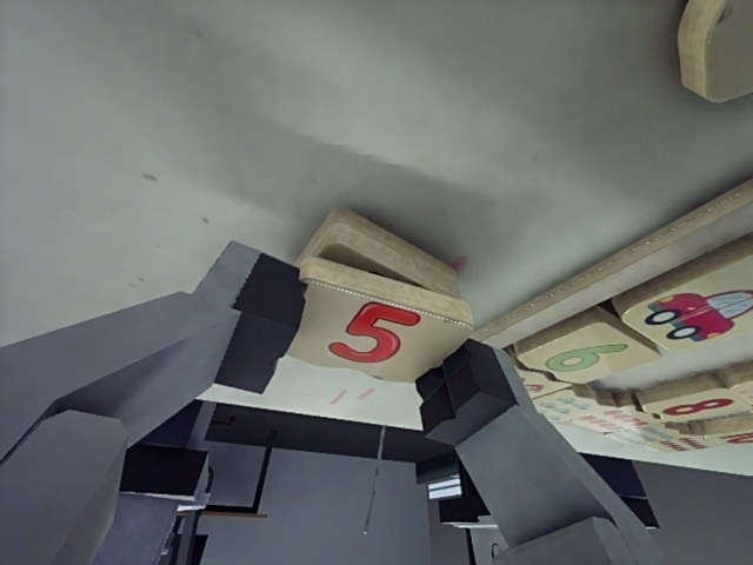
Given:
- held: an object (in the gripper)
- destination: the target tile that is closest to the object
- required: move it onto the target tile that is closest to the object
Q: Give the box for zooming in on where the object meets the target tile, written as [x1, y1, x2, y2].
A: [230, 130, 530, 430]
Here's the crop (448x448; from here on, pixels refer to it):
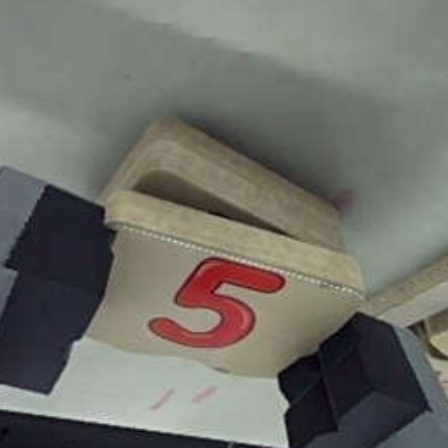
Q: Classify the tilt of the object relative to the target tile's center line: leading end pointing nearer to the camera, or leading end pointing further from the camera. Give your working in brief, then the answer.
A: If it were straight, the object would be seen about 58° from end-on
It's seen about 52° from end-on
Its back end leans 58 - 52 = 6° nearer to the camera, so its leading end points further from the camera
Final answer: further
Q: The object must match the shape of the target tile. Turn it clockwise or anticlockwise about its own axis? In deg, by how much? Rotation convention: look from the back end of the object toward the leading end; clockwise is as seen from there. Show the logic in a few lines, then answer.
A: Across its leading end, its midline runs from (93, 255) to (316, 314)
Matched to the target tile, that would run from (103, 234) to (298, 328)
So it's rolled about 16° anticlockwise
Final answer: clockwise, 16°
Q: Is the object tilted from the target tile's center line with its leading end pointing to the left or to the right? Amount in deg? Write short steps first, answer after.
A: Leading end at (211, 286)
10 mm back along its center line: (206, 345)
If it were straight, that would be at (208, 348)
The difference has a component of 1.4 px to the left
At about 7.4 px/mm, that's 1.4 / 7.4 = 0.2 mm
Its back end leans asin(0.2 / 10) = 1° that way, so its leading end points to the right
Final answer: right, 1°
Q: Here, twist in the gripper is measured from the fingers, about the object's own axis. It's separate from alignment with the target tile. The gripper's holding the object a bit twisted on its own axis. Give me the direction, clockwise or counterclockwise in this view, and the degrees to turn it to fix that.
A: Clockwise, 9°
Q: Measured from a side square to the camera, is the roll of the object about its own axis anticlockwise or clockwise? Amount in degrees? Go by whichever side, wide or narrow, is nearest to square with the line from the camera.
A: clockwise, 17°
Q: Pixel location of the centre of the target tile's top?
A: (208, 269)
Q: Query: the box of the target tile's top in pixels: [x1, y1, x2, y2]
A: [78, 172, 344, 328]
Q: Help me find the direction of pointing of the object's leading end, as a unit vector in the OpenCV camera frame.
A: [0.05, -0.70, 0.71]
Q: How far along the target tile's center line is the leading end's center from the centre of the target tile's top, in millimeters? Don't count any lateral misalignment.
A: 3.0 mm
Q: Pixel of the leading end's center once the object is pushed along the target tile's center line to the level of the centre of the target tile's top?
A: (212, 269)
